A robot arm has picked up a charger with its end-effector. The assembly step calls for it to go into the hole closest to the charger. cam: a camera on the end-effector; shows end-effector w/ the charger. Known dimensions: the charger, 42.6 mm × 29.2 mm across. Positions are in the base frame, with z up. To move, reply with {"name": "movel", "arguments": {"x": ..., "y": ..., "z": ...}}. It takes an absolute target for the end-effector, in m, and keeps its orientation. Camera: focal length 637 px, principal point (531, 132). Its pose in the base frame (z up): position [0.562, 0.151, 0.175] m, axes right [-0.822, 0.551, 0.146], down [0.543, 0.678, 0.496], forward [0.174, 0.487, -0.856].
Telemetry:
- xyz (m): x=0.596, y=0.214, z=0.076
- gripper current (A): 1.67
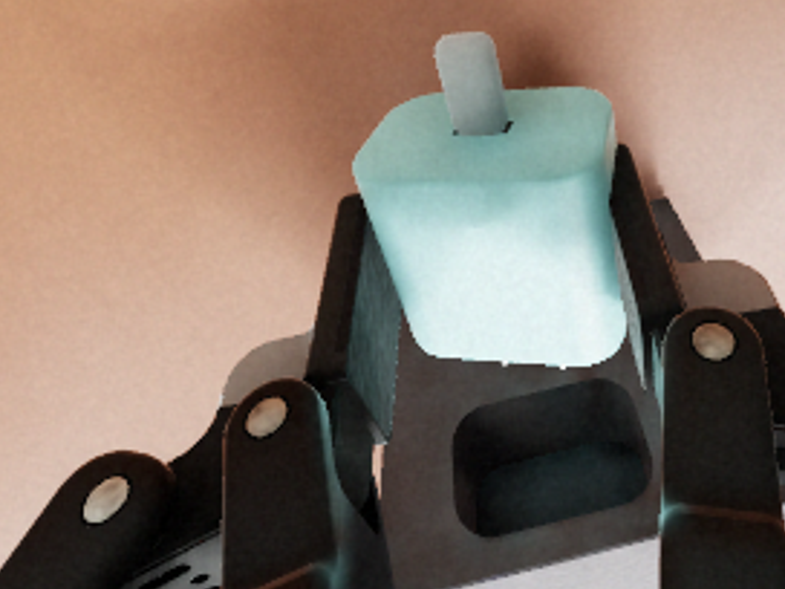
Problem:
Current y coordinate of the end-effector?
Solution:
0.214

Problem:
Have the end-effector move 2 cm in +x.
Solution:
{"name": "movel", "arguments": {"x": 0.616, "y": 0.214, "z": 0.076}}

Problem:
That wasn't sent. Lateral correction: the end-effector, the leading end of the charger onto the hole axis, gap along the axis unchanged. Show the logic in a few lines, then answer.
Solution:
Now at x=0.596, y=0.214, z=0.076
Move by x=0.002, y=-0.001, z=0.001
x: 0.596 + 0.002 = 0.598
y: 0.214 - 0.001 = 0.213
z: 0.076 + 0.001 = 0.077
Answer: {"name": "movel", "arguments": {"x": 0.598, "y": 0.213, "z": 0.077}}
